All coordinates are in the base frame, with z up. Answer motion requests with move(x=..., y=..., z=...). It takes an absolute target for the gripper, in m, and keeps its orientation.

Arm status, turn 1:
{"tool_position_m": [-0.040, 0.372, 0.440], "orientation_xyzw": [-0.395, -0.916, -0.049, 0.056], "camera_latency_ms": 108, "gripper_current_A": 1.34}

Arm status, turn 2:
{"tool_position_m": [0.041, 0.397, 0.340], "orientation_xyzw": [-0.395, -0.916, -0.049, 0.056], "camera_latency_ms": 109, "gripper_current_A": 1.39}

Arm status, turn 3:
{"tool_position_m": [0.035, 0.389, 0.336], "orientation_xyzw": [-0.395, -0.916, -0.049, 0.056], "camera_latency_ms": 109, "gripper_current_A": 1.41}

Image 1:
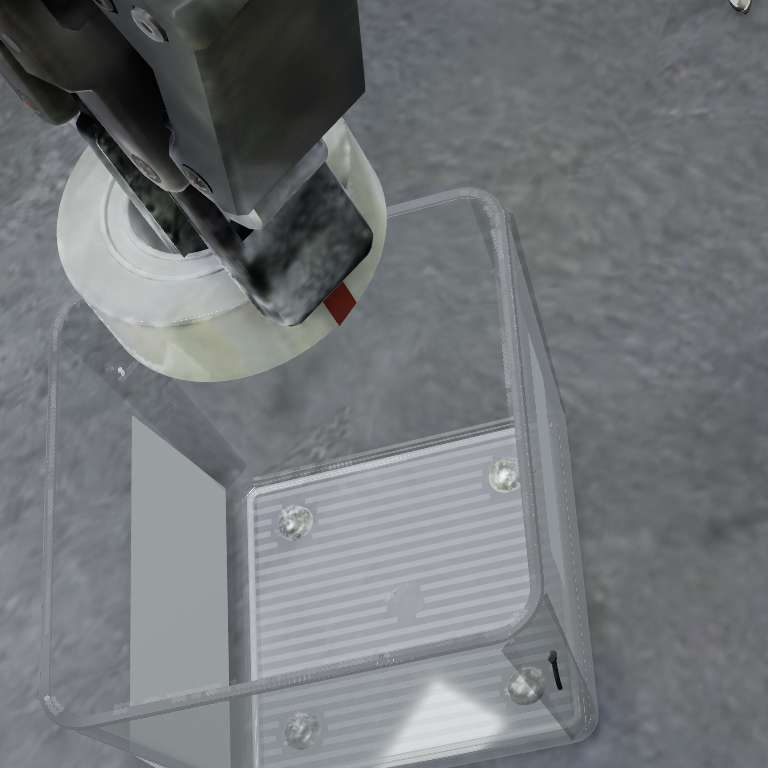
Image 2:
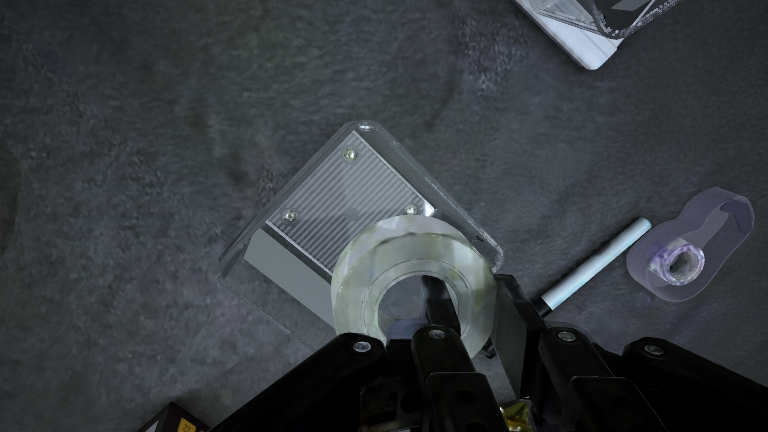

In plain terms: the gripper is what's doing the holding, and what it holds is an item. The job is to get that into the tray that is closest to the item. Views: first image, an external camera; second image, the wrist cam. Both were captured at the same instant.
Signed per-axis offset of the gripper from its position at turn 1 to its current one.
[0.075, 0.017, -0.104]
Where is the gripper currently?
[0.035, 0.389, 0.336]
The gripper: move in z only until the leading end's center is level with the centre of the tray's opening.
move(x=0.035, y=0.389, z=0.282)
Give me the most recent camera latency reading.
109 ms
